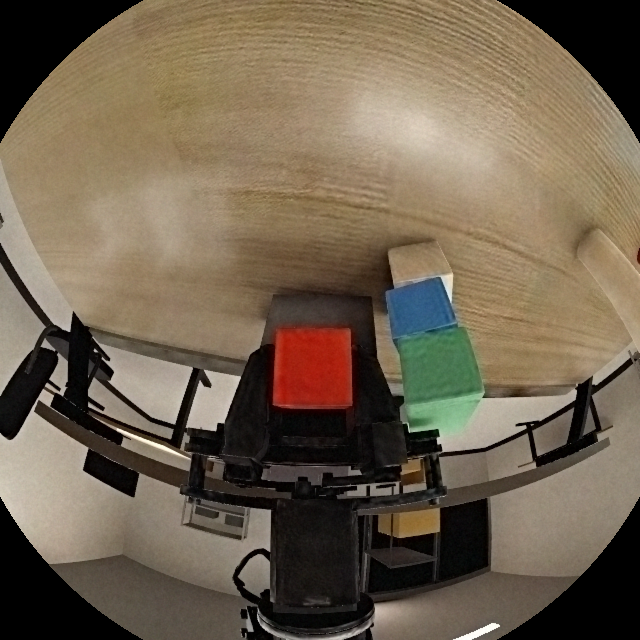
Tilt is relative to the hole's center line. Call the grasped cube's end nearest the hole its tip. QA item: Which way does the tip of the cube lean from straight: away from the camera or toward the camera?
The tip leans 17.8° away from the camera.
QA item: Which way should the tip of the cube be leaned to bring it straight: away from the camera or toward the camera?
The tip should be leaned 17.8° toward the camera.
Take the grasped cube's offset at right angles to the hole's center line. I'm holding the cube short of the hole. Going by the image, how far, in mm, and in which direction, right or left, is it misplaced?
8 mm, right
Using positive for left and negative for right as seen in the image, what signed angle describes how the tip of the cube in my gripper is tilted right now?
-2.7°
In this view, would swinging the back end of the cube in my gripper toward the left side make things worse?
Yes
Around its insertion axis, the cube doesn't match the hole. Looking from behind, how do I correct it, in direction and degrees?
Clockwise by 2.7°
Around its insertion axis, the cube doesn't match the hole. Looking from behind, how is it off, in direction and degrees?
Counter-clockwise by 2.7°
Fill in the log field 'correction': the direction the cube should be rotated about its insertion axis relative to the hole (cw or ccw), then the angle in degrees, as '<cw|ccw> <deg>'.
cw 2.7
